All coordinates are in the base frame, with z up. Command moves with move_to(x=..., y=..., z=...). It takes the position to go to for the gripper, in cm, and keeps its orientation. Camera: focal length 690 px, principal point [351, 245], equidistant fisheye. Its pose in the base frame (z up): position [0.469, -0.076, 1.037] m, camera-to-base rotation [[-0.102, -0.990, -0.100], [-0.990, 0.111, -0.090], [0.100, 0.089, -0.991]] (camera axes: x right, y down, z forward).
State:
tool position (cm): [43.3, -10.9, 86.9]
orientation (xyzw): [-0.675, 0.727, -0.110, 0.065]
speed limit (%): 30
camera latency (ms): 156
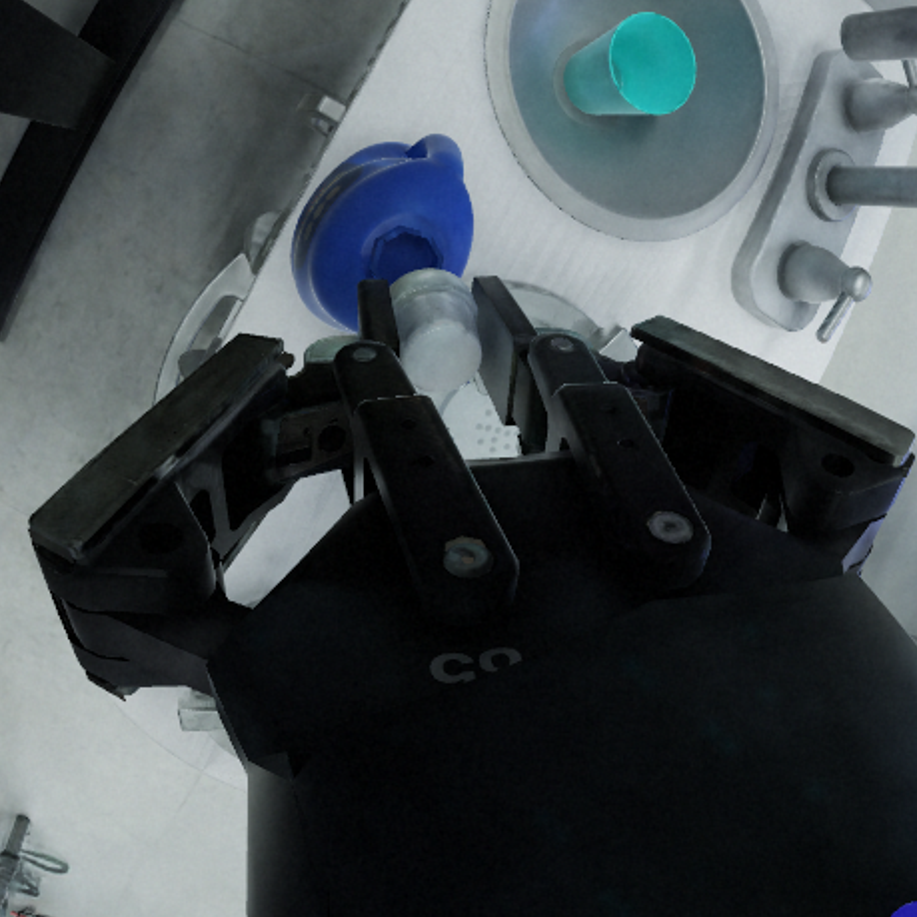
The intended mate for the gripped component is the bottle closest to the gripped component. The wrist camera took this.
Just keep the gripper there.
move_to(x=43.3, y=-10.9, z=86.9)
